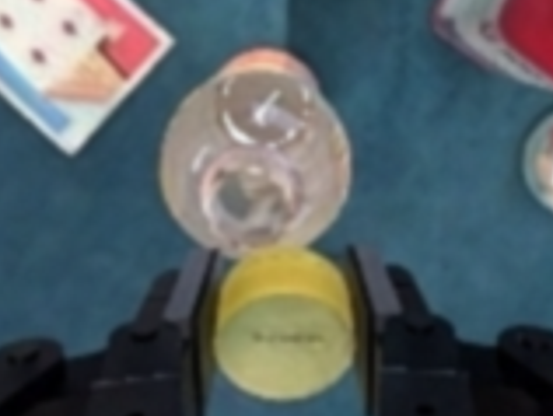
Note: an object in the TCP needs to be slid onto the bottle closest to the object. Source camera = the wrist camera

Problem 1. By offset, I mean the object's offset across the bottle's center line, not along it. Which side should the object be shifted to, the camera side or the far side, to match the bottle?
The camera side, 12.2 mm.

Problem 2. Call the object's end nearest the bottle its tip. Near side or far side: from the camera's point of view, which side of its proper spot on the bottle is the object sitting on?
Far side

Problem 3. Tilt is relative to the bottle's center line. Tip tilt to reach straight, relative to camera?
13° away from the camera.

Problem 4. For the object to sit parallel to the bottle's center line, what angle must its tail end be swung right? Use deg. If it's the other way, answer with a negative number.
-1

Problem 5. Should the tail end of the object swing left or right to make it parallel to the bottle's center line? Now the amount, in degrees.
Left, 1°
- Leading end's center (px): (284, 299)
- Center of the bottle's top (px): (249, 208)
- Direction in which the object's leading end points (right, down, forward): [-0.04, -0.43, 0.90]
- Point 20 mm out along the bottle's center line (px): (245, 232)
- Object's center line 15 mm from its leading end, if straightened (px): (284, 329)
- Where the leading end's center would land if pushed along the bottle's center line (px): (284, 252)
